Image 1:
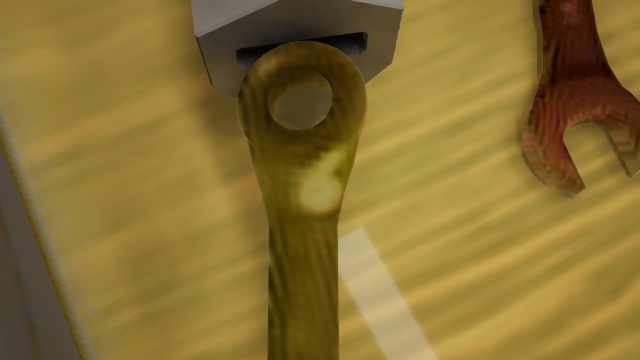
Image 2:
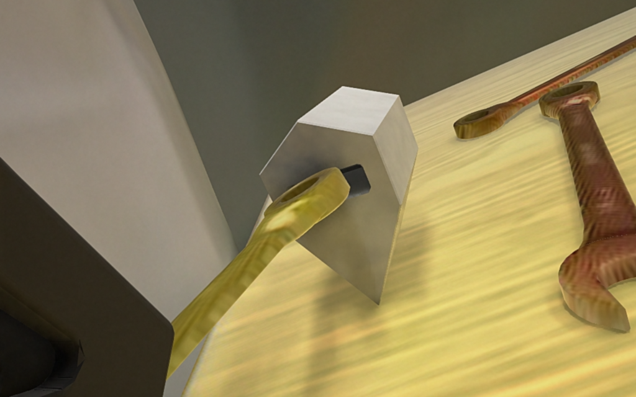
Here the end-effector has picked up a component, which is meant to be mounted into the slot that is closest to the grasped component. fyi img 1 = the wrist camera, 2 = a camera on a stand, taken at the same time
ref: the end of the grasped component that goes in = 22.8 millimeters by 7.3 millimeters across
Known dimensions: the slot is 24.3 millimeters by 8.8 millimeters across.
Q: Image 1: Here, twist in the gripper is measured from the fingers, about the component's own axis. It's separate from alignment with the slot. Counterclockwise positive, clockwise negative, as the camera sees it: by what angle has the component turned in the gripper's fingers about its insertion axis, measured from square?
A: 10°
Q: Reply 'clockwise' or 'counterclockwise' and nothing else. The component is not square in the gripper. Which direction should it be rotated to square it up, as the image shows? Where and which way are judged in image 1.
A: clockwise
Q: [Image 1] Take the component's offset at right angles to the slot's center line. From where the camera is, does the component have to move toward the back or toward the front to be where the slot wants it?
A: back
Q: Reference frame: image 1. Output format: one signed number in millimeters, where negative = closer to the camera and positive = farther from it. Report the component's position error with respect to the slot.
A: -2.2
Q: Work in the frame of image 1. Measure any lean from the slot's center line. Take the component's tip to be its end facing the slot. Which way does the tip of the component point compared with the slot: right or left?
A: Right
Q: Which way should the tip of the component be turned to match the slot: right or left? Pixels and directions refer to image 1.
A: Left
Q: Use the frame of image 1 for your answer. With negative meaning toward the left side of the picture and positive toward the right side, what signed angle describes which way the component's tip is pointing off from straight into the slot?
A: +8°
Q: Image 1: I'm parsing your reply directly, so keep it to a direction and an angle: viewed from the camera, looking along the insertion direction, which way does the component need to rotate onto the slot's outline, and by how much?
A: clockwise 9°
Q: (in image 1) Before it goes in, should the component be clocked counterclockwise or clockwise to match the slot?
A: clockwise
